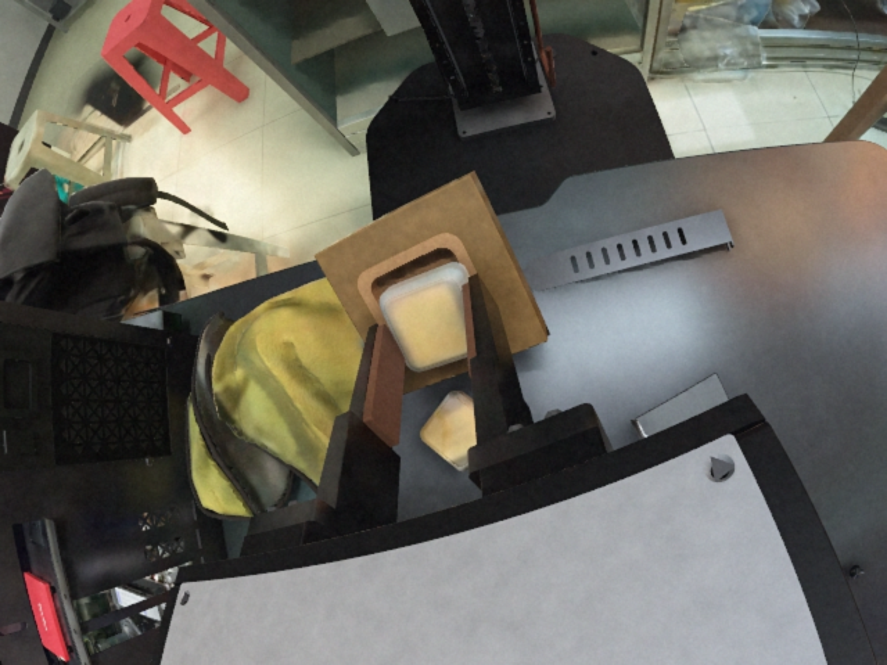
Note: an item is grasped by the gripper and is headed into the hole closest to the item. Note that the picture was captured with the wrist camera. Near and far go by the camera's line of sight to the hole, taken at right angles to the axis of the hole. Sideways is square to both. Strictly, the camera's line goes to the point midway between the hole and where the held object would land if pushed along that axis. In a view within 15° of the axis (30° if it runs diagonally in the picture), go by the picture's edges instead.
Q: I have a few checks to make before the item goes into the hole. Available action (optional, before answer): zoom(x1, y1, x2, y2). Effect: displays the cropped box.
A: zoom(280, 170, 540, 430)
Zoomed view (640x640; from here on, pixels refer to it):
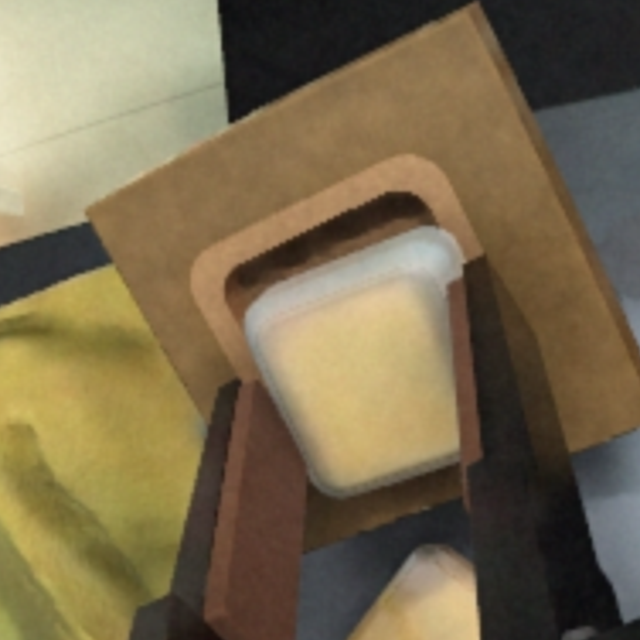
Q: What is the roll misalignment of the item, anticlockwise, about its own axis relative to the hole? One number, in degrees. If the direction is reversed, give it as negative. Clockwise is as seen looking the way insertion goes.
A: -3.7
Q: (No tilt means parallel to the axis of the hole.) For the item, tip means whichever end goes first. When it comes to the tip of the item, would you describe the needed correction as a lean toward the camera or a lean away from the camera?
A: Toward
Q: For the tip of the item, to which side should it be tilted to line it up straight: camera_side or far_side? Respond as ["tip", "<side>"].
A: ["tip", "camera_side"]
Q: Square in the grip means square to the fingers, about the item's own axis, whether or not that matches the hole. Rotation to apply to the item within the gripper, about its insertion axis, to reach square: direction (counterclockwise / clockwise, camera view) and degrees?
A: counterclockwise, 6.2°
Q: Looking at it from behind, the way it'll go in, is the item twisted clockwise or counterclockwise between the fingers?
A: clockwise
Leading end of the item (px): [389, 354]
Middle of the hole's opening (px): [364, 332]
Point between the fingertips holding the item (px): [374, 365]
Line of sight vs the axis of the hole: 23.7 degrees
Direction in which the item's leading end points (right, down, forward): [0.16, -0.35, 0.92]
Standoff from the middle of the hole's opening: 5 mm
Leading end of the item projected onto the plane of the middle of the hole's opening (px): [394, 341]
